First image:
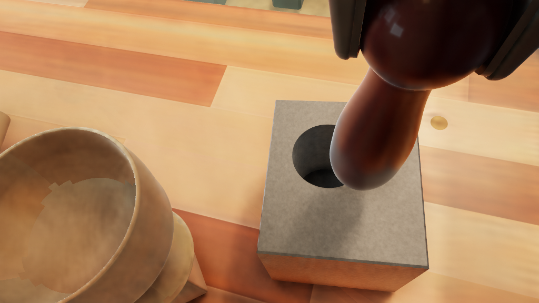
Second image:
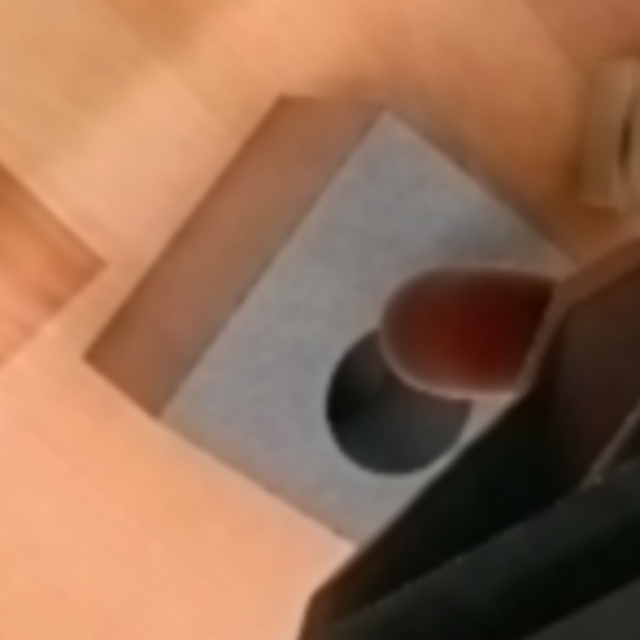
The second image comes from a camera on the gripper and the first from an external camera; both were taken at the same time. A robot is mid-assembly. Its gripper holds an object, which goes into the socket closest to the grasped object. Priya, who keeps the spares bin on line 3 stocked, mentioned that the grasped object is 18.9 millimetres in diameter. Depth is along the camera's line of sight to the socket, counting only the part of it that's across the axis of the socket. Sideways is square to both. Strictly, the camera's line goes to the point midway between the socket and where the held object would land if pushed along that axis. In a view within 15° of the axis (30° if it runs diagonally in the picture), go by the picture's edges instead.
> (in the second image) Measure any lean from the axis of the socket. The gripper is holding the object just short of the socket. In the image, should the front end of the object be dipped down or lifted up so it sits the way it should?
up
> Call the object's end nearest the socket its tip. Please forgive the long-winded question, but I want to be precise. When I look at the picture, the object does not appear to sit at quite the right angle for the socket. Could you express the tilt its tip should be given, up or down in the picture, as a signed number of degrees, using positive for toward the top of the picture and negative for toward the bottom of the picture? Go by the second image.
+9°
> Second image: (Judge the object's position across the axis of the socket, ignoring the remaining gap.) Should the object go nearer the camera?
No
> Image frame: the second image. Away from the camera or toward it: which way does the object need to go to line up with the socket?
away
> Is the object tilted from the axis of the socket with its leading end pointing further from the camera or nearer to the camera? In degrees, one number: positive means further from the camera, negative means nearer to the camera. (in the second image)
0
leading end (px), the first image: [360, 162]
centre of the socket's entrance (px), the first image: [327, 154]
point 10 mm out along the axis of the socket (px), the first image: [328, 140]
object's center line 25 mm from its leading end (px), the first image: [375, 130]
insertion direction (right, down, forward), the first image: [0.10, 0.46, 0.88]
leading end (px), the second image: [430, 329]
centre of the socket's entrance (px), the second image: [401, 399]
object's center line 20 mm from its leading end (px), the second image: [496, 331]
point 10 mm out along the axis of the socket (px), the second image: [426, 411]
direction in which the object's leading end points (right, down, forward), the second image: [-0.60, 0.01, 0.80]
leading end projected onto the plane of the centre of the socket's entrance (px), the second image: [392, 315]
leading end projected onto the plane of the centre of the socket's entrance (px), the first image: [355, 182]
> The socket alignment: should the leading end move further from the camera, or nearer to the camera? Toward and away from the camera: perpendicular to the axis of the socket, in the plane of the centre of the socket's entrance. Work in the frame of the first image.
further
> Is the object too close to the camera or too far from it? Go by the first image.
Too close
